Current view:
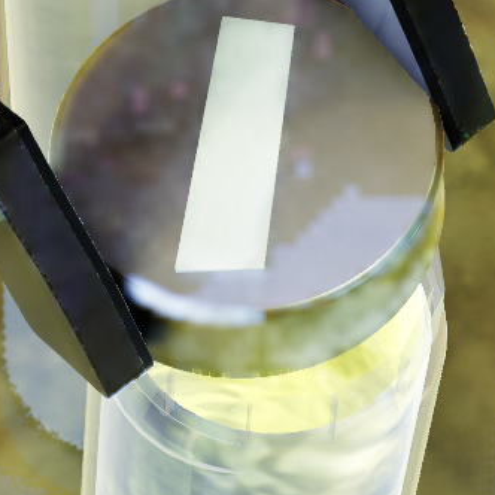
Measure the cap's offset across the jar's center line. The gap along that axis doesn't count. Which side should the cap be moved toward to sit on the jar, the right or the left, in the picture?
right
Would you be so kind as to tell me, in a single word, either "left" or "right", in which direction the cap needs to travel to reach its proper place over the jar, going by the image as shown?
right
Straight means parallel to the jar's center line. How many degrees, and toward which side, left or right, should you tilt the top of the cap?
5 degrees, right
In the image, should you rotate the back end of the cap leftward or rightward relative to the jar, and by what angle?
Rightward, 5°
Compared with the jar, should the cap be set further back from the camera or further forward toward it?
Further forward
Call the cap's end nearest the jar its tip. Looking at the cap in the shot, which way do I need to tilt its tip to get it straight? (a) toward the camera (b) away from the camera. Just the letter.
a
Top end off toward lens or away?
toward
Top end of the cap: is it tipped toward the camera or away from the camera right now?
toward
